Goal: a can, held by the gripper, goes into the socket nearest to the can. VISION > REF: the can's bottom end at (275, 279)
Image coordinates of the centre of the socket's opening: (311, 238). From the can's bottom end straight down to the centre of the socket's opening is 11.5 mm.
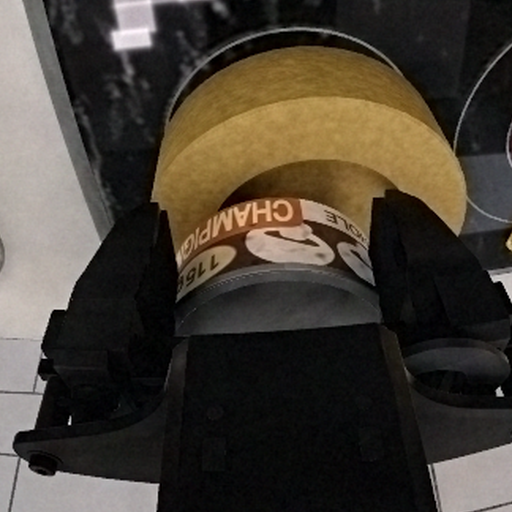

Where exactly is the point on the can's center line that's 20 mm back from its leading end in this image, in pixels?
(278, 327)

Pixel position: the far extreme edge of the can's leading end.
(284, 341)

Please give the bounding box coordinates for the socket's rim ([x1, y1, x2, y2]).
[210, 159, 409, 298]

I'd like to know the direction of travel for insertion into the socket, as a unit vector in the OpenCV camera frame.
[-0.04, -0.60, 0.80]

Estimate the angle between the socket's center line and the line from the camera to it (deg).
47.5 deg

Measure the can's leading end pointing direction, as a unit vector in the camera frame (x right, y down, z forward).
[-0.02, -0.50, 0.87]

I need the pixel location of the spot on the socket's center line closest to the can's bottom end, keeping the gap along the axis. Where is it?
(315, 265)

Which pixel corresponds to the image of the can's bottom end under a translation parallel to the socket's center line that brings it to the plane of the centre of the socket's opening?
(272, 252)

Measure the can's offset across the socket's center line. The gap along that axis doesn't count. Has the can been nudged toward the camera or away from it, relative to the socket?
Away from it

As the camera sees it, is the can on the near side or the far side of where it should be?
the far side

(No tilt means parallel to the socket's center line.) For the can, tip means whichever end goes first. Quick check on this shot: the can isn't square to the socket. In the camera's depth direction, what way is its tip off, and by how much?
Away from the camera, 7.1°

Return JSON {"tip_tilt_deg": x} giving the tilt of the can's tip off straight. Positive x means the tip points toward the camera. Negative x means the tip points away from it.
{"tip_tilt_deg": -7.1}

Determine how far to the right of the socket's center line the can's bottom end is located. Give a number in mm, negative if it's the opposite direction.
-13.1

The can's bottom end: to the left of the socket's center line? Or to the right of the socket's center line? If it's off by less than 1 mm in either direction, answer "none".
Left
